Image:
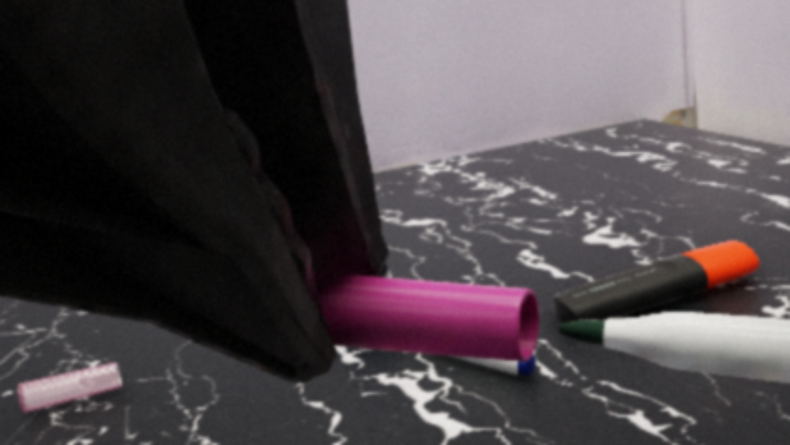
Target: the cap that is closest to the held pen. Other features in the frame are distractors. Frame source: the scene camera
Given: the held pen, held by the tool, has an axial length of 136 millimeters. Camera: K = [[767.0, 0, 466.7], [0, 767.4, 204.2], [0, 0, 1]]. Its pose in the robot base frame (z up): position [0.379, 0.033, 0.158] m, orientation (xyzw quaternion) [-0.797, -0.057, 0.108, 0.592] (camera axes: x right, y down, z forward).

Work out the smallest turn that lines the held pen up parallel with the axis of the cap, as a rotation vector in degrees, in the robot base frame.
[0, -3, -3]
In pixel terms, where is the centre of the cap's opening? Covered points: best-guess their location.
[528, 325]
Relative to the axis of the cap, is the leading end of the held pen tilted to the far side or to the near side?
near side
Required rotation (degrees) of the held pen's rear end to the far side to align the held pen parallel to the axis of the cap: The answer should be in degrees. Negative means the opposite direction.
-4
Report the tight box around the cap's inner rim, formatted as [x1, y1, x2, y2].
[519, 294, 537, 356]
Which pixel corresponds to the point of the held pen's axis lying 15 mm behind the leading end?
[663, 338]
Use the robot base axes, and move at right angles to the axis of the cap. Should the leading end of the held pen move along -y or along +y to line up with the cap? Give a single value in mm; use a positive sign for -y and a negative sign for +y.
0.1
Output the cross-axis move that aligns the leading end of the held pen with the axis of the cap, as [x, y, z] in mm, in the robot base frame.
[0.0, -0.1, 0.2]
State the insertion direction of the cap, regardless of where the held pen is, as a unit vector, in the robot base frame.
[-0.99, 0.15, 0.01]
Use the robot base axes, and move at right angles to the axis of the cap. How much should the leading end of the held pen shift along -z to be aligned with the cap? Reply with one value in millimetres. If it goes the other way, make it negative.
-0.2
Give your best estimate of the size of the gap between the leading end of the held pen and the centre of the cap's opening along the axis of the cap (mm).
4.6
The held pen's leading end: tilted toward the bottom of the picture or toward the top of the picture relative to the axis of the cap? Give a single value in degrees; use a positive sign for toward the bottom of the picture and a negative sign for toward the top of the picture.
-1
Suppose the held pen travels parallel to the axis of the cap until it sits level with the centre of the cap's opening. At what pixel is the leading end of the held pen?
[528, 326]
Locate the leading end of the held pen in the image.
[558, 328]
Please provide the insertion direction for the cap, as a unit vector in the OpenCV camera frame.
[-0.93, -0.02, 0.38]
